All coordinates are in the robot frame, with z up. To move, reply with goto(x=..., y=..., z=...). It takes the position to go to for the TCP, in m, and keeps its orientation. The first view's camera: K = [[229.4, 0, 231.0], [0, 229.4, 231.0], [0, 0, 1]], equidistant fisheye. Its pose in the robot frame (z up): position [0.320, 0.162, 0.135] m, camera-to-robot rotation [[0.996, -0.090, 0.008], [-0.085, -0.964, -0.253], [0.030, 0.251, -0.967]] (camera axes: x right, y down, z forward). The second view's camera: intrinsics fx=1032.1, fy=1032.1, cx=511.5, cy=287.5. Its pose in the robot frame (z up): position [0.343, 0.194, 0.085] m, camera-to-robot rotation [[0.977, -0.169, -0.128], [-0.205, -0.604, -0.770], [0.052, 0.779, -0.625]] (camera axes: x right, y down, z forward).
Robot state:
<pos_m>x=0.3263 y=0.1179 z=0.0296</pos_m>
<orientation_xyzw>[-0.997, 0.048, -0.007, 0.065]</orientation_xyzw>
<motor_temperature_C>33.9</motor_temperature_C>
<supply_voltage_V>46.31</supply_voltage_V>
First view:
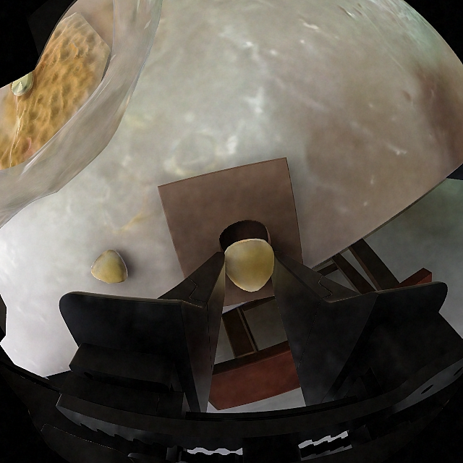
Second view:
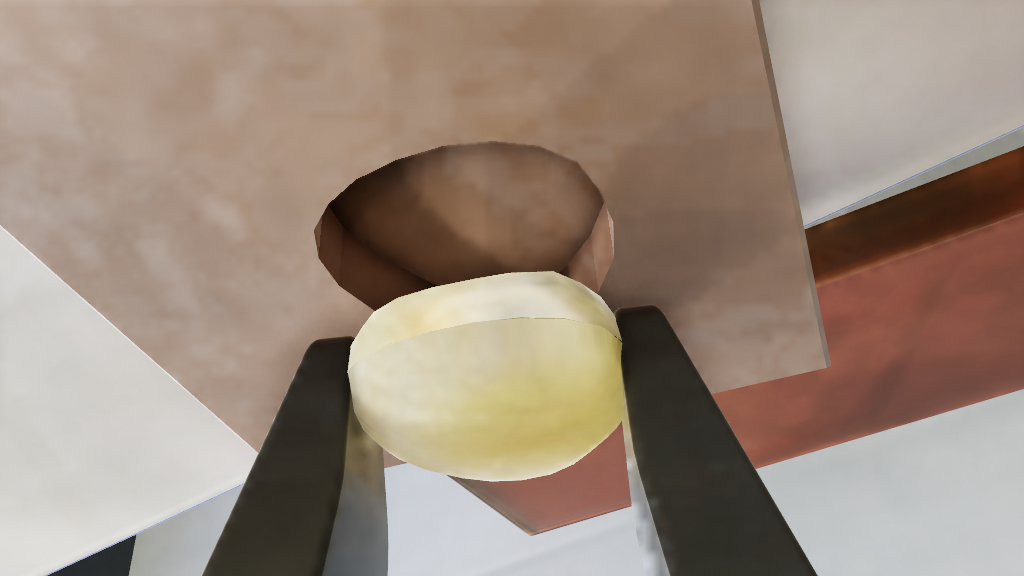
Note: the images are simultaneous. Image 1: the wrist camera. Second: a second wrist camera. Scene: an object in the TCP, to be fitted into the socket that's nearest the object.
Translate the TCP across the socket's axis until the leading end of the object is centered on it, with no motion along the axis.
goto(x=0.3254, y=0.1224, z=0.0296)
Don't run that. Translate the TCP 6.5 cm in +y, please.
goto(x=0.3263, y=0.1829, z=0.0296)
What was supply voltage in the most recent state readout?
46.31 V
